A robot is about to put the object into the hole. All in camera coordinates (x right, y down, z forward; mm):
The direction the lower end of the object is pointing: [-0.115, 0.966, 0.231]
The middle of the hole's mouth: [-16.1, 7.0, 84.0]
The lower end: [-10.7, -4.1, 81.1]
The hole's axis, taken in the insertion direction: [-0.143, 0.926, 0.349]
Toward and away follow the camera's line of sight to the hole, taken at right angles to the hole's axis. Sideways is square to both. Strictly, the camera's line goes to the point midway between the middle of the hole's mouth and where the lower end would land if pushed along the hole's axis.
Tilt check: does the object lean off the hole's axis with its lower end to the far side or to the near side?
Near side
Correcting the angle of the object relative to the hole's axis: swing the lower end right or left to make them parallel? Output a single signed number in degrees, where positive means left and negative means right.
0.7
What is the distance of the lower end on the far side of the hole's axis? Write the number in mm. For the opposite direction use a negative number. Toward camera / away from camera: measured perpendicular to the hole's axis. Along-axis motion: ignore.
0.8
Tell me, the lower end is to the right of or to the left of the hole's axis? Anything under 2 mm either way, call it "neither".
Right
